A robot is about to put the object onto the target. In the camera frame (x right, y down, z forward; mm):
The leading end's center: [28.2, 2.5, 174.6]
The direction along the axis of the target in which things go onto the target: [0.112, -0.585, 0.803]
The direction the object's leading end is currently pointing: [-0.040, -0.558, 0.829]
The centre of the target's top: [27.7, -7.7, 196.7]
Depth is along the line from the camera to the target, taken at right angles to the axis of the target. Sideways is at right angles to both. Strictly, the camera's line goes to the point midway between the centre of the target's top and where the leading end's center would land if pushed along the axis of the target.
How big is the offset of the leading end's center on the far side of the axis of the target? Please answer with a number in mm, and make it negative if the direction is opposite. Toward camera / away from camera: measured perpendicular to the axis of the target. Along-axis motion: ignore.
-4.4
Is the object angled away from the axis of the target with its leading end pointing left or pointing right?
left
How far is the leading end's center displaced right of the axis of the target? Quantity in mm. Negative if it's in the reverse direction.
3.6
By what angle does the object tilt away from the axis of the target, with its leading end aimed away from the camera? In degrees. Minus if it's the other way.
1
